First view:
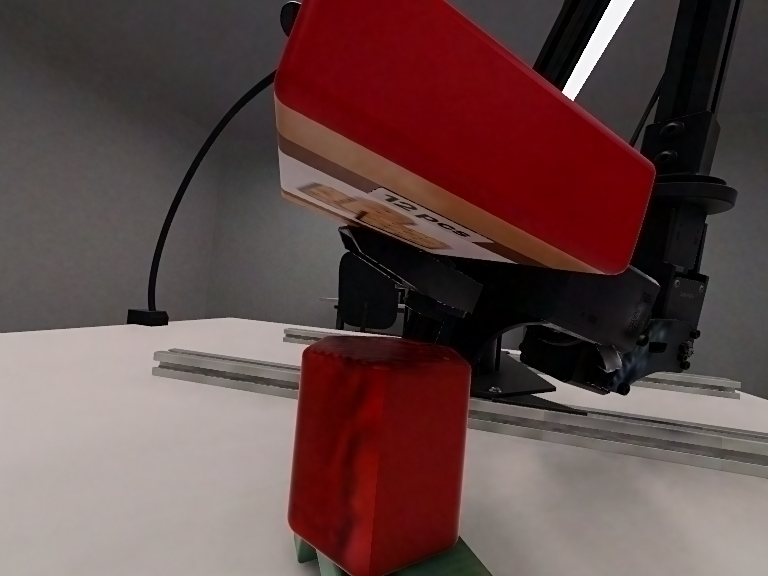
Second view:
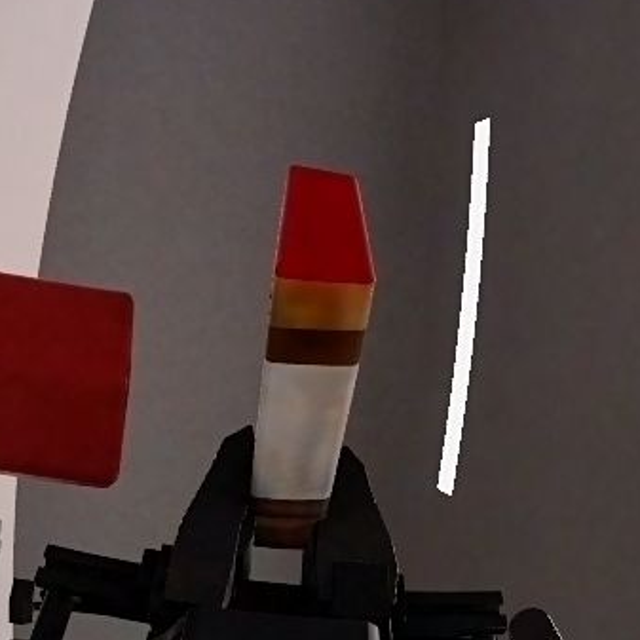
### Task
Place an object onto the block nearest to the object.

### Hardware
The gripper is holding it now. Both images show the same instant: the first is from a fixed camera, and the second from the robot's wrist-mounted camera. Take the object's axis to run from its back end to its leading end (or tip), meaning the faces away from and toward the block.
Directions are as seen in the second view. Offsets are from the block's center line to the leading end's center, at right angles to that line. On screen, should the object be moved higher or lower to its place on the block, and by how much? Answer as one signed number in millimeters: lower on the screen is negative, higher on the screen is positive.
-10.5 mm

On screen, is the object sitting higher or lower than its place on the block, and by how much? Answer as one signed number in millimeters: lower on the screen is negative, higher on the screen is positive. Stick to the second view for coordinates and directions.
+10.5 mm

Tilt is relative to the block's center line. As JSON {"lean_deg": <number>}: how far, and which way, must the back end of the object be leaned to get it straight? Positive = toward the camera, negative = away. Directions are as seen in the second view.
{"lean_deg": -16}

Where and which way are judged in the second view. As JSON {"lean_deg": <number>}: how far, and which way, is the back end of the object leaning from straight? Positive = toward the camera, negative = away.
{"lean_deg": 16}
